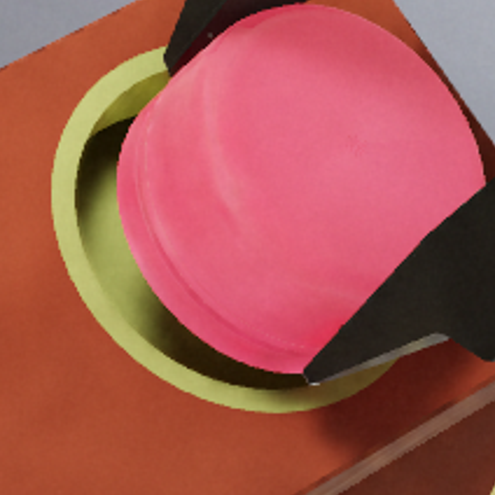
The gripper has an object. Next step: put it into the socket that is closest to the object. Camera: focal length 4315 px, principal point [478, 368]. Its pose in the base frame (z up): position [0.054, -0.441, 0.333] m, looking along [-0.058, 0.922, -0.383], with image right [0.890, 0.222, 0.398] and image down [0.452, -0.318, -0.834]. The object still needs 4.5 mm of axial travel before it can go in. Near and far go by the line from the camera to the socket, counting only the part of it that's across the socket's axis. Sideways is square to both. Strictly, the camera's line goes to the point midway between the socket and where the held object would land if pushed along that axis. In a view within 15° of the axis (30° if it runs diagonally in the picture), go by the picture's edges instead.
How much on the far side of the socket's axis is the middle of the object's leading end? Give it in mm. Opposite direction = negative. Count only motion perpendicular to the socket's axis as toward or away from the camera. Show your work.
Leading end at [258, 225], socket at [244, 224]
Gap along the axis ≈ 4.5 mm
Pushed straight in, it lands at [241, 245]
Its miss has a component of 18.3 px toward the camera
Scale that way ≈ 8.48 px/mm
Offset = 18.3 / 8.48 = 2.2 mm
=> -2.2

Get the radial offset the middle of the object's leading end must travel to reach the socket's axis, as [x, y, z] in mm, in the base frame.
[-0.8, 1.8, 1.4]

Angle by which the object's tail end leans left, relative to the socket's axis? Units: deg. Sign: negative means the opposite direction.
-5

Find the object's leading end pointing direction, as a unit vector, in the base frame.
[-0.34, 0.43, -0.84]

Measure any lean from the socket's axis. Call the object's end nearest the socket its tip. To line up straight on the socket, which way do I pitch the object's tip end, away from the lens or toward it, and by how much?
Away from the lens, 7°

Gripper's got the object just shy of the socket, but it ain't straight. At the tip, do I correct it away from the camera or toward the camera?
Away

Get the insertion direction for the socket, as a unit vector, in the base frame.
[-0.24, 0.54, -0.81]

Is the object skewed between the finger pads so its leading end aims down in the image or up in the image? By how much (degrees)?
down, 1°

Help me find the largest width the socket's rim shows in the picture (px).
361 px

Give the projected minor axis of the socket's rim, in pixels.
297 px

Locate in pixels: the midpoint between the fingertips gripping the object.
[255, 220]

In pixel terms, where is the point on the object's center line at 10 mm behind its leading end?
[311, 180]

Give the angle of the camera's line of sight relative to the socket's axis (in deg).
34°

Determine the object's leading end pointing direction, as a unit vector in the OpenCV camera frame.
[-0.54, 0.41, 0.73]

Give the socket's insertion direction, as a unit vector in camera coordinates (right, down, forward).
[-0.41, 0.39, 0.82]
